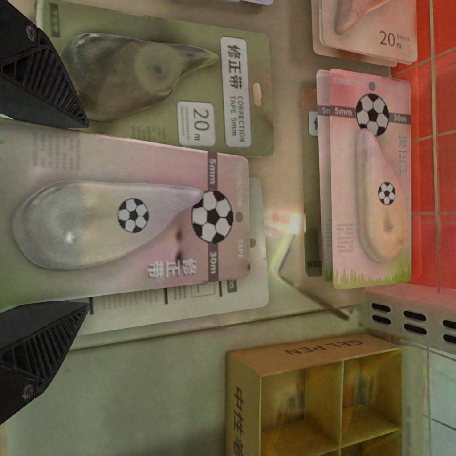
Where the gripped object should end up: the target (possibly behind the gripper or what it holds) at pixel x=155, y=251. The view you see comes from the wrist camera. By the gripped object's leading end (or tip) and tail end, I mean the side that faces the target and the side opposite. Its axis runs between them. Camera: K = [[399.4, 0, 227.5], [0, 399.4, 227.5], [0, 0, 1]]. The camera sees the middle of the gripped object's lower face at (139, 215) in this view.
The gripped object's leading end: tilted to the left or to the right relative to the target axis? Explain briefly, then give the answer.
Leading end at (139, 215)
10 mm back along its center line: (149, 215)
If it were straight, that would be at (143, 215)
The difference has a component of 6.2 px to the right
At about 1.95 px/mm, that's 6.2 / 1.95 = 3.2 mm
Its tail end leans asin(3.2 / 10) = 19° that way, so its leading end points to the left
Answer: Left
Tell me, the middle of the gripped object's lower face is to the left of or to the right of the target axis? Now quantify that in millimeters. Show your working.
Leading end at (139, 215), target at (155, 251)
Gap along the axis ≈ 38.0 mm
Pushed straight on, it lands at (126, 217)
Its miss has a component of 28.8 px to the left
Scale that way ≈ 1.59 px/mm
Offset = 28.8 / 1.59 = 18.1 mm
Answer: Left, 18.1 mm
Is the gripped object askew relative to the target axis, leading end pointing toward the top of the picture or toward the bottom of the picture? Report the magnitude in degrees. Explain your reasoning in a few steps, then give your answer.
Leading end at (139, 215)
10 mm back along its center line: (149, 215)
If it were straight, that would be at (143, 215)
The difference has a component of 0.4 px toward the bottom of the picture
At about 1.95 px/mm, that's 0.4 / 1.95 = 0.2 mm
Its tail end leans asin(0.2 / 10) = 1° that way, so its leading end points toward the top of the picture
Answer: Up, 1°
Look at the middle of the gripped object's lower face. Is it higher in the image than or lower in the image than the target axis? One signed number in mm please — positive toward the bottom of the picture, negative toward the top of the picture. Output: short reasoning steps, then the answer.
Leading end at (139, 215), target at (155, 251)
Gap along the axis ≈ 38.0 mm
Pushed straight on, it lands at (126, 217)
Its miss has a component of 34.2 px toward the top of the picture
Scale that way ≈ 1.59 px/mm
Offset = 34.2 / 1.59 = 21.5 mm
Answer: -21.5
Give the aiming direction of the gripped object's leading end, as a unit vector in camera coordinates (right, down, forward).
[-0.67, -0.02, 0.74]
